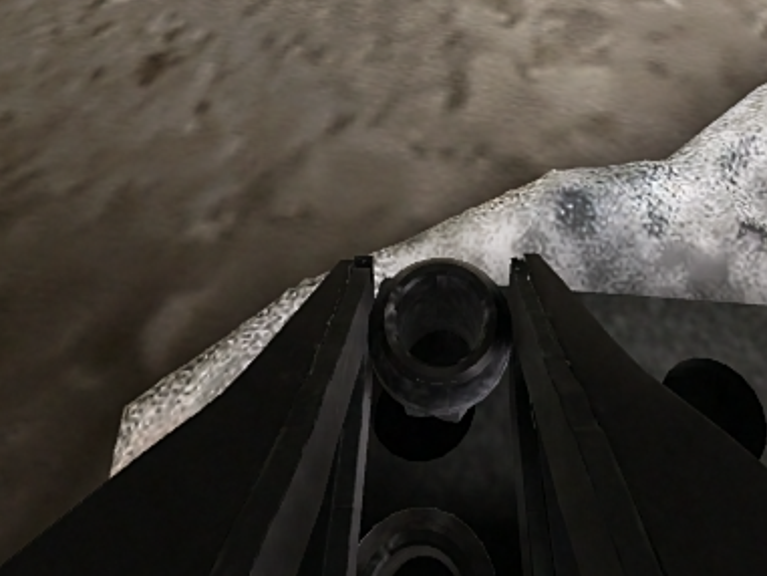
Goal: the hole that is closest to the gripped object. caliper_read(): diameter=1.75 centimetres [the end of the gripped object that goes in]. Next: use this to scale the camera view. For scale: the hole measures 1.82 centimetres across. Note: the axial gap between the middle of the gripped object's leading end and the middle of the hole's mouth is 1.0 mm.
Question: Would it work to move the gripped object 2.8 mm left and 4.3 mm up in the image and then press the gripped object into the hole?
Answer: Not yet. That move goes the wrong way. Shift the gripped object 2.8 mm left and 4.3 mm down in the image. Then guide it straight in.
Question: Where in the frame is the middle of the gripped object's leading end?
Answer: (439, 371)
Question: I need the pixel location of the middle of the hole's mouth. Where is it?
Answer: (422, 399)
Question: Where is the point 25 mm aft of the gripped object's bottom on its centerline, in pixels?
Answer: (440, 324)
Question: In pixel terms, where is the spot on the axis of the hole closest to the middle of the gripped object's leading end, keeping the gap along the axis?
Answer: (422, 398)
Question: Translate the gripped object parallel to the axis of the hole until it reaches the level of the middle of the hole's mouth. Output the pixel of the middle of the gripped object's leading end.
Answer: (439, 373)
